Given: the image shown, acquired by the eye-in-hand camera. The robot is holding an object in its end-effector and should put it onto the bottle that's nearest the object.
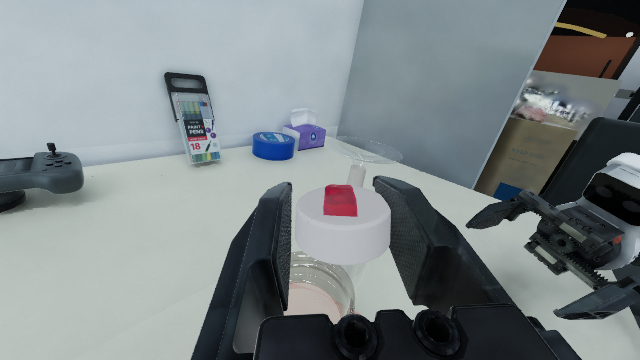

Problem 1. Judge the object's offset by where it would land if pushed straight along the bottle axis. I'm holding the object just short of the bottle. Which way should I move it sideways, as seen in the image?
Left.
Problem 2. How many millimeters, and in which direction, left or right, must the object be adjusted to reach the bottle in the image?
9 mm, left
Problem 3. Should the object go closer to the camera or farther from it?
Closer
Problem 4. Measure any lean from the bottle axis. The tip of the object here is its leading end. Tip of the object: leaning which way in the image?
Right
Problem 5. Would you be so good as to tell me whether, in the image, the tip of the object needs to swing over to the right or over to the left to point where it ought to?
It needs to swing 11° over to the left.
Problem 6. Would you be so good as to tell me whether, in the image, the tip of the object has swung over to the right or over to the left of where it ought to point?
It has swung 11° over to the right.
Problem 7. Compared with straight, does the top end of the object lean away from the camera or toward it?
away
